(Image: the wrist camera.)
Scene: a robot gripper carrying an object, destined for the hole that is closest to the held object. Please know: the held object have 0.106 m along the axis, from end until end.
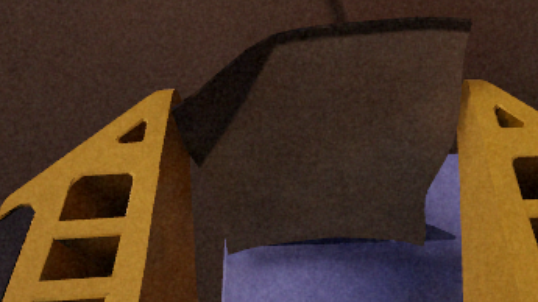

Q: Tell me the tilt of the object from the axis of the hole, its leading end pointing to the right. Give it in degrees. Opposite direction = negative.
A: 1
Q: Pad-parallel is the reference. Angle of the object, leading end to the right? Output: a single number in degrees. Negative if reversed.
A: -2
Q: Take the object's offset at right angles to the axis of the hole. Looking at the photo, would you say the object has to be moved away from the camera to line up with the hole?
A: Yes
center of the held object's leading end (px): (326, 243)
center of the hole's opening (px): (360, 232)
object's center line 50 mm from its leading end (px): (328, 169)
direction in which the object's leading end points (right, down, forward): [-0.03, 0.57, 0.82]
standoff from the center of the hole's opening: 5.5 mm
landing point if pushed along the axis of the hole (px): (325, 250)
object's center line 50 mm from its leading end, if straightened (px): (330, 168)
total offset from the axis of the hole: 12.0 mm
